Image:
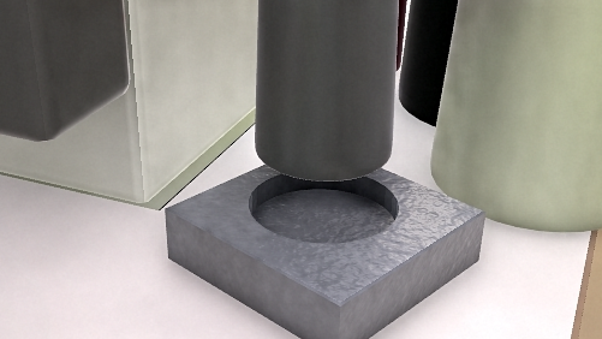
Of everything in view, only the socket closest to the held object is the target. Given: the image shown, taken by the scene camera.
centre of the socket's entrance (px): (323, 203)
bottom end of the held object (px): (323, 150)
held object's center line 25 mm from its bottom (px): (325, 99)
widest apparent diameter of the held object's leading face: 135 px
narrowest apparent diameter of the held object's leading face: 61 px
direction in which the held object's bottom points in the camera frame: [-0.03, 0.86, 0.51]
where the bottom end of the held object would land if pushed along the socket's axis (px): (322, 183)

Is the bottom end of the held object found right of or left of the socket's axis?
left

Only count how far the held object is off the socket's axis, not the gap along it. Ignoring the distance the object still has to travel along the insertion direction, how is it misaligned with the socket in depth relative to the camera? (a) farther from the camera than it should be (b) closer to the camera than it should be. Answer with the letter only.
a

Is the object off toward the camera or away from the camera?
away from the camera
